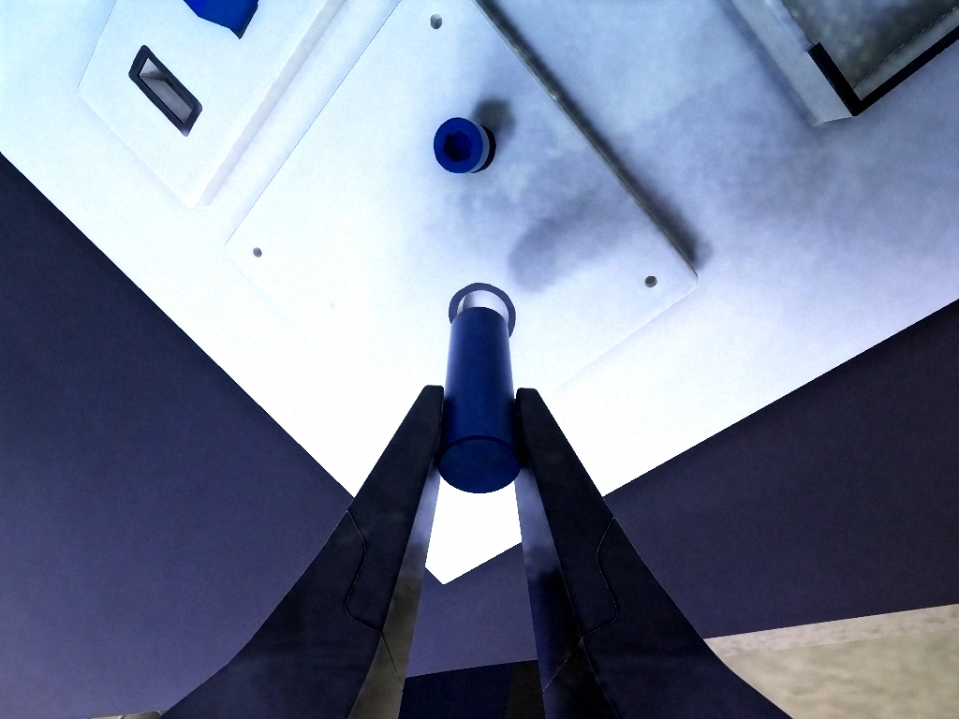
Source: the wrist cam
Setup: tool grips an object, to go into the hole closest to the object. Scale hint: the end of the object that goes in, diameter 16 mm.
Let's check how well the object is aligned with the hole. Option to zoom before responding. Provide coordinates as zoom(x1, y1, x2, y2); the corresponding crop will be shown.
zoom(280, 210, 580, 510)
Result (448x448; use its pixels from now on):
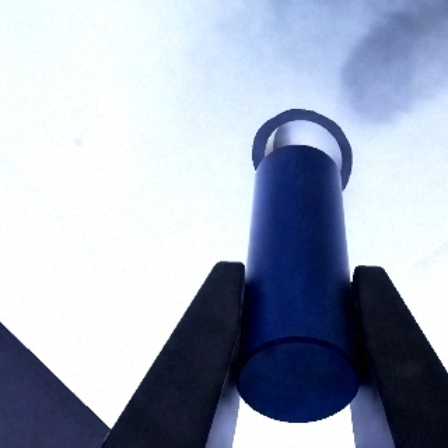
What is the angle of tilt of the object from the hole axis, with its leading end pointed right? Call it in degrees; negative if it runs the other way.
-12
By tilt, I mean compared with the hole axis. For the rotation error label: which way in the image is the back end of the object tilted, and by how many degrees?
Right, 12°
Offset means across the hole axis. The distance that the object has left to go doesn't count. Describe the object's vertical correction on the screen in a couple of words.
Move it down
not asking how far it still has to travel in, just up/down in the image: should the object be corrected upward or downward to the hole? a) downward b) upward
a
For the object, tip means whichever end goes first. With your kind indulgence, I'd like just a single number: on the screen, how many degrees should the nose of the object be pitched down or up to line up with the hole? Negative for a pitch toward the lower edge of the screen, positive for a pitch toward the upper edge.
-12°
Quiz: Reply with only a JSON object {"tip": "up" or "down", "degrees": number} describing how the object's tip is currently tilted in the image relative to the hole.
{"tip": "up", "degrees": 12}
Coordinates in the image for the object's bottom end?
(297, 181)
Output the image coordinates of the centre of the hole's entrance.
(302, 159)
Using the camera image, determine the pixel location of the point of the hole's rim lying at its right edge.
(342, 162)
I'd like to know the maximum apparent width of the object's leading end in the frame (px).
87
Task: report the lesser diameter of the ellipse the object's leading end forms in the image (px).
74
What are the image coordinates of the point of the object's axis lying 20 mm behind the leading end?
(296, 246)
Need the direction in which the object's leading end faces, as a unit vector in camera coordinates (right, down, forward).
[0.01, -0.57, 0.82]
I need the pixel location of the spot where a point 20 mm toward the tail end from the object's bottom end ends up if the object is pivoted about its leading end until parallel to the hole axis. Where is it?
(269, 221)
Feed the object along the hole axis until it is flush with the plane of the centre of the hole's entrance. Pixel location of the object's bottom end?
(319, 149)
